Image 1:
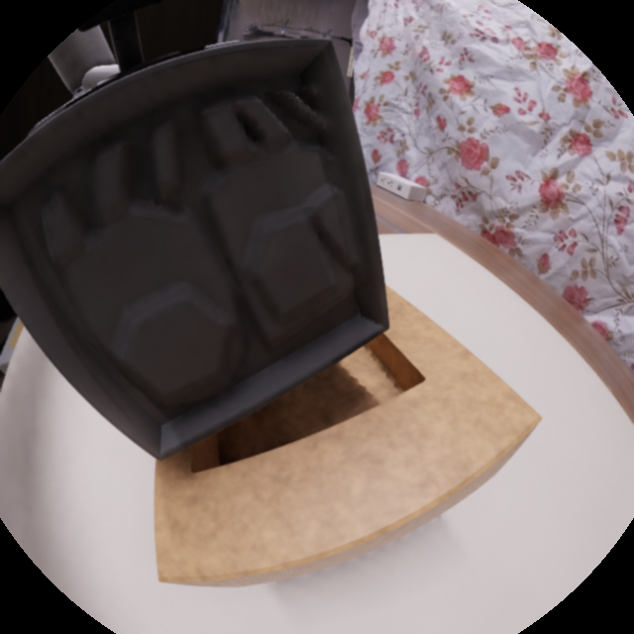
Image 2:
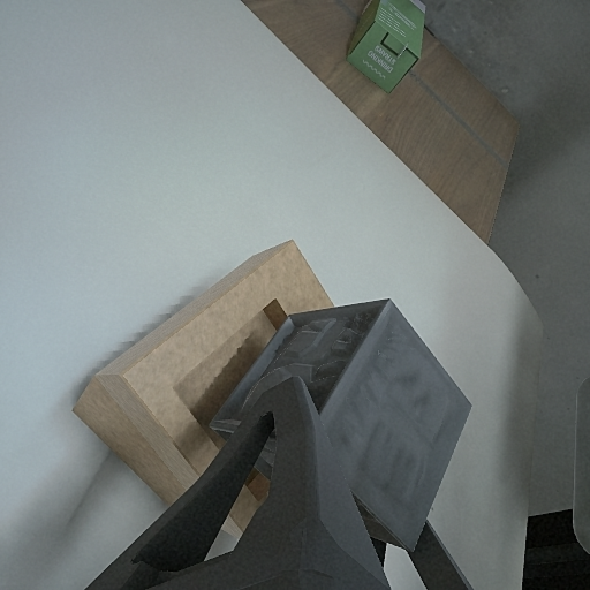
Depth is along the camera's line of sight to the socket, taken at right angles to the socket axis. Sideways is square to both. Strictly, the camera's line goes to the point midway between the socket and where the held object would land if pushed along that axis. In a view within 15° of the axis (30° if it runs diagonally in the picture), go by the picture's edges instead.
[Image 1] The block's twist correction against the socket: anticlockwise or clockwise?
The twist correction is clockwise.

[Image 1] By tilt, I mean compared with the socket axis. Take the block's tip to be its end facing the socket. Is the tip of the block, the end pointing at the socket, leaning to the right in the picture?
Yes

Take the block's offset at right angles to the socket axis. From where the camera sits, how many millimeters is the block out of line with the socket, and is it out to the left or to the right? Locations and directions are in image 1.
8 mm, to the left

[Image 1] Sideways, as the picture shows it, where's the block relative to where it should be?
Too far left

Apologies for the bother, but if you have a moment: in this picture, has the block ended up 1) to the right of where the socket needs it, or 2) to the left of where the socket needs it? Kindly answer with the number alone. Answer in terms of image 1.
2
